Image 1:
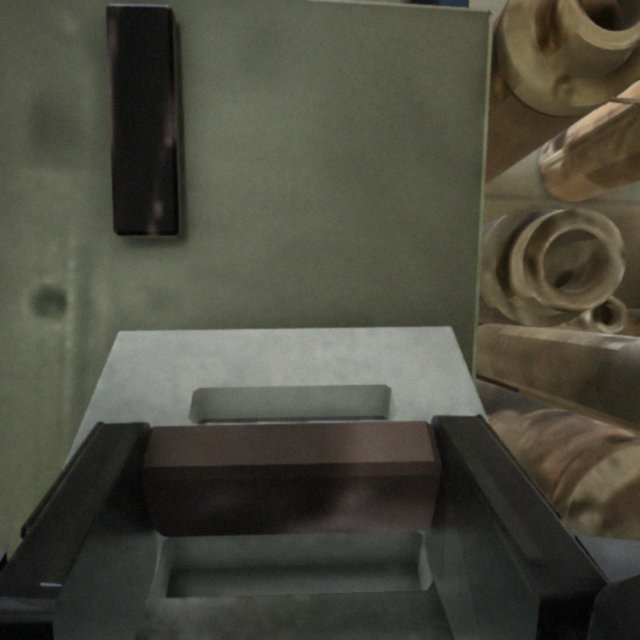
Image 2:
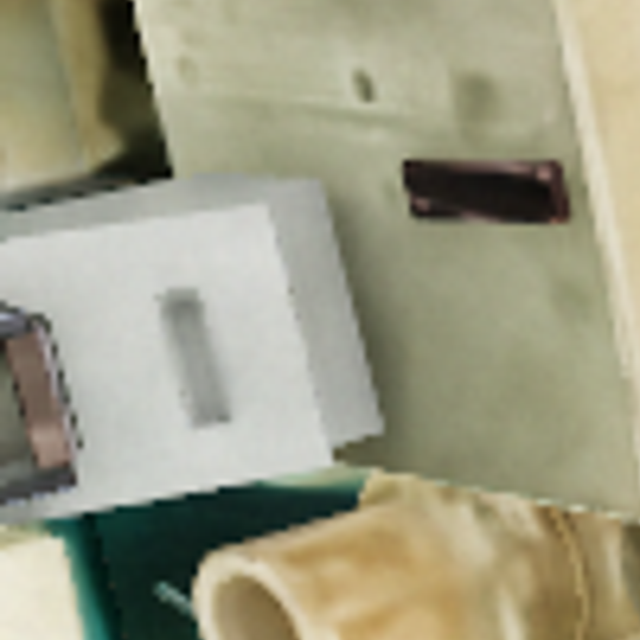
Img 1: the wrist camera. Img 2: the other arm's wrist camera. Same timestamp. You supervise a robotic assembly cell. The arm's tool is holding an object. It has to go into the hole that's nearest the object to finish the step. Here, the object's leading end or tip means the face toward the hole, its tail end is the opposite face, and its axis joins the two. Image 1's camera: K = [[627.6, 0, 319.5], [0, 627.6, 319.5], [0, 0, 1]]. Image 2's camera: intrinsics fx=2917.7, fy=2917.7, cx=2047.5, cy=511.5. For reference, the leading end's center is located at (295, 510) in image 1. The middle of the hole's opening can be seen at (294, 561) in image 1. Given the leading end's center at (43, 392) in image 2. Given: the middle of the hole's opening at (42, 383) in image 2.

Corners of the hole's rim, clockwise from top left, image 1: (164, 535), (421, 528), (435, 589), (151, 598)
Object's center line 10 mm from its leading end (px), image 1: (294, 464)
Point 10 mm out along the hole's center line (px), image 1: (293, 516)
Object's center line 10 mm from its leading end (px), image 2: (39, 399)
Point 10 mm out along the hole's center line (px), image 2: (41, 390)
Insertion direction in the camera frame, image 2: [-0.54, -0.22, 0.81]
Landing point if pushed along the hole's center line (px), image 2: (44, 384)
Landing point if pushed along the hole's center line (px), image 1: (296, 558)
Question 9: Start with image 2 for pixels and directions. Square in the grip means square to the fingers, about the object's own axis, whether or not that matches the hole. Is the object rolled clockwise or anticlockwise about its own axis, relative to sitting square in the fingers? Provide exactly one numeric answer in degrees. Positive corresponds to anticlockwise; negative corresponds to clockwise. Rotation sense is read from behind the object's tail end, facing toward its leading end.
0
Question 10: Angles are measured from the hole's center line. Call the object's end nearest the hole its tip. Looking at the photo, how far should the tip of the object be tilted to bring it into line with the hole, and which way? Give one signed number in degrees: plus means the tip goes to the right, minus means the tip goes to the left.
-5°
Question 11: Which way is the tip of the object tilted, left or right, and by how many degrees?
Right, 5 degrees
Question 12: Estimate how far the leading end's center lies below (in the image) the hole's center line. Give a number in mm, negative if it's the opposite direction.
+0.3
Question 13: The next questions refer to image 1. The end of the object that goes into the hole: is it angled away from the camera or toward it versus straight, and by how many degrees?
Away from the camera, 5°
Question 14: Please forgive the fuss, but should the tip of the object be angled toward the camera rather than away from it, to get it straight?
Yes
